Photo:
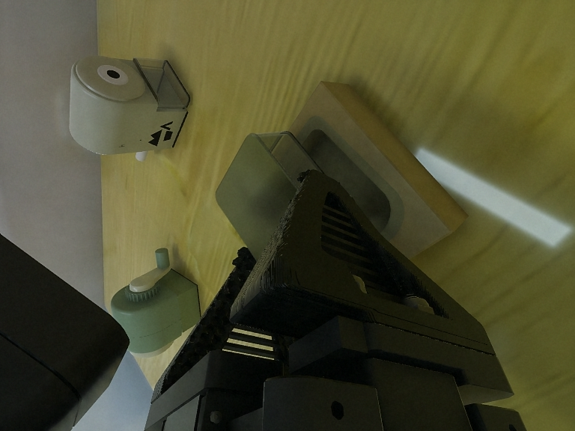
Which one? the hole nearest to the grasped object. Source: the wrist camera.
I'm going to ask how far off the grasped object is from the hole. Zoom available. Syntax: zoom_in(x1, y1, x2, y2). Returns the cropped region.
zoom_in(210, 70, 430, 290)
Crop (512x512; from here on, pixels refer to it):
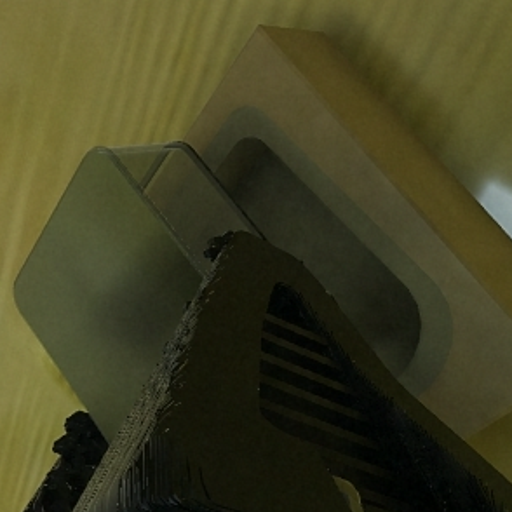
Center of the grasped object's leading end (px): [200, 307]
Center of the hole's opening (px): [268, 303]
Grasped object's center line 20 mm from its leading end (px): [138, 330]
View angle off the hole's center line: 37 degrees
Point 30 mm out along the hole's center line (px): [179, 336]
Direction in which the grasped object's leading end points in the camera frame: [0.64, -0.26, 0.72]
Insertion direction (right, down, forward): [0.66, -0.25, 0.71]
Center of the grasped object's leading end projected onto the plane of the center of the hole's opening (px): [234, 296]
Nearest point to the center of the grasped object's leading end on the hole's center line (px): [235, 316]
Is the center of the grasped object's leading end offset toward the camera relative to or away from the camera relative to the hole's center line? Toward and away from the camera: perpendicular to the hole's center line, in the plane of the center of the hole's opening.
Away
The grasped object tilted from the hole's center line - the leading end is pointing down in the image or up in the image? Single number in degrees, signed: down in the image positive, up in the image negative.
-1
